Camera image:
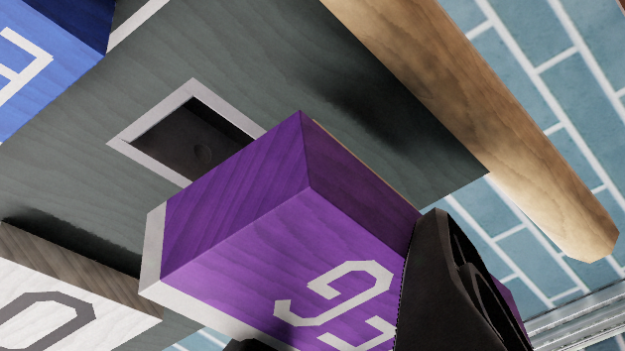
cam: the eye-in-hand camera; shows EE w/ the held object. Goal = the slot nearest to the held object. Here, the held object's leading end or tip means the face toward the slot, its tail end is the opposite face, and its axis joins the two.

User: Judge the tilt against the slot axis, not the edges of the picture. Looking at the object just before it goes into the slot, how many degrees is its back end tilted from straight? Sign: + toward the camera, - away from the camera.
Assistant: +3°
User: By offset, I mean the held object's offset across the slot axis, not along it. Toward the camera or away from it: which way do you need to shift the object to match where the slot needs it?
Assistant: Away
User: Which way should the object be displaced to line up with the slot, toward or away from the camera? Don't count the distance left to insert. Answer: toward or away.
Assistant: away
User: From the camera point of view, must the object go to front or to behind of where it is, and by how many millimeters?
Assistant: To behind, 6.8 mm
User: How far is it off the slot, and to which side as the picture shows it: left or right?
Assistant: 24.6 mm to the right
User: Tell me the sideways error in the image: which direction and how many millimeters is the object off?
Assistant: Right, 24.6 mm
